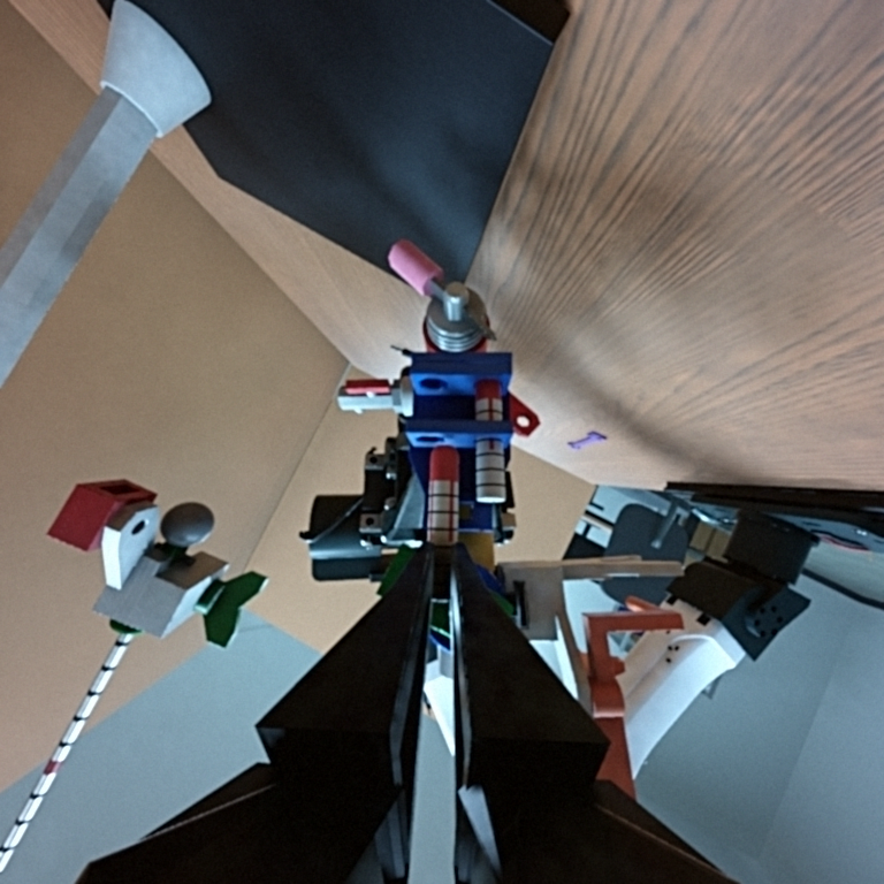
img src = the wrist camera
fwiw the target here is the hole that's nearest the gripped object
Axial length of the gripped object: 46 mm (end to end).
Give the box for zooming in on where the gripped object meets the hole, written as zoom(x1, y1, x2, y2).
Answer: zoom(370, 430, 520, 580)
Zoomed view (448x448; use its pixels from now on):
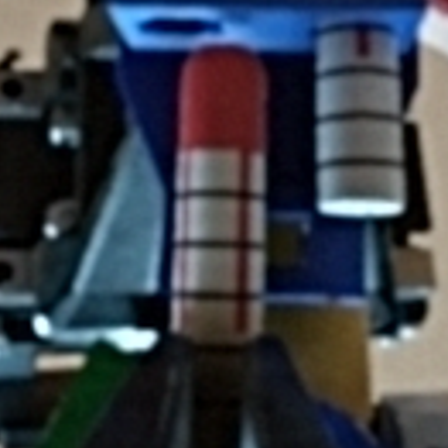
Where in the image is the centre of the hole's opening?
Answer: (182, 27)
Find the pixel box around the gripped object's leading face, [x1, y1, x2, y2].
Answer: [190, 39, 259, 56]
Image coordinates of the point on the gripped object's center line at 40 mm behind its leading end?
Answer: (214, 436)
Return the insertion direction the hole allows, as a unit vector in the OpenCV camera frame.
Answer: [0.02, -0.97, 0.25]
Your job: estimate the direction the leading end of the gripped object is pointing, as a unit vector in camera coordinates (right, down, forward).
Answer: [0.03, -0.97, 0.26]
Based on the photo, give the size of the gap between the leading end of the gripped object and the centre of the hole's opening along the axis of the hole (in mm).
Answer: 3.6 mm
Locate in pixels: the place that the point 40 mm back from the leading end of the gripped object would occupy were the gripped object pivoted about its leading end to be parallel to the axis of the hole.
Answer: (217, 436)
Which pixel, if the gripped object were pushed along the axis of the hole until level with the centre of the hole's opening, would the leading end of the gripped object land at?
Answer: (225, 17)
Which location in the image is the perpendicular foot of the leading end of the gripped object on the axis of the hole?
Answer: (181, 57)
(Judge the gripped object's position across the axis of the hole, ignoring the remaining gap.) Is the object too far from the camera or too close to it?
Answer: Too close to the camera, by 5.2 mm.
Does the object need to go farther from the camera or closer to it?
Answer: Farther from the camera, by 5.2 mm.
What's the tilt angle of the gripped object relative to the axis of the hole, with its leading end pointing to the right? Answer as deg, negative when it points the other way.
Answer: +0.4
